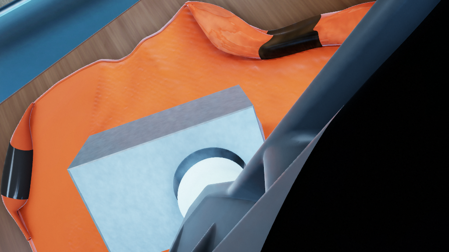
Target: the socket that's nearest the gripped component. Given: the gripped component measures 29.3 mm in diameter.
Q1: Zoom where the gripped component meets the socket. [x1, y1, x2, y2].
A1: [130, 100, 280, 250]
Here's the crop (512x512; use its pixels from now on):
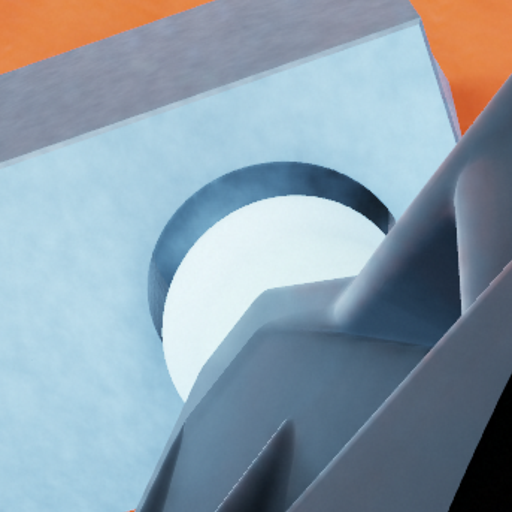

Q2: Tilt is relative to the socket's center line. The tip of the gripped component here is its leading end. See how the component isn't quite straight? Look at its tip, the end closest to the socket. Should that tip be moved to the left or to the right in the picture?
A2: Right

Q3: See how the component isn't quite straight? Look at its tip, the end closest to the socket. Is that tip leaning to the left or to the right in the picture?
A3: Left

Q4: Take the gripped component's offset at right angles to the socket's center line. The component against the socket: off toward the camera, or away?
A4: away

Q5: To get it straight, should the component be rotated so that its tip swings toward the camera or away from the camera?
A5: Toward the camera

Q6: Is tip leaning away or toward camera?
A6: away
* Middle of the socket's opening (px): x=280, y=285
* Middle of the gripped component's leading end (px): x=288, y=320
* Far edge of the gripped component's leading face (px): x=314, y=440
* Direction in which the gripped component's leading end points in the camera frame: [-0.27, -0.10, 0.96]
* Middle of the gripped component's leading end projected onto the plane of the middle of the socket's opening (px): x=283, y=290
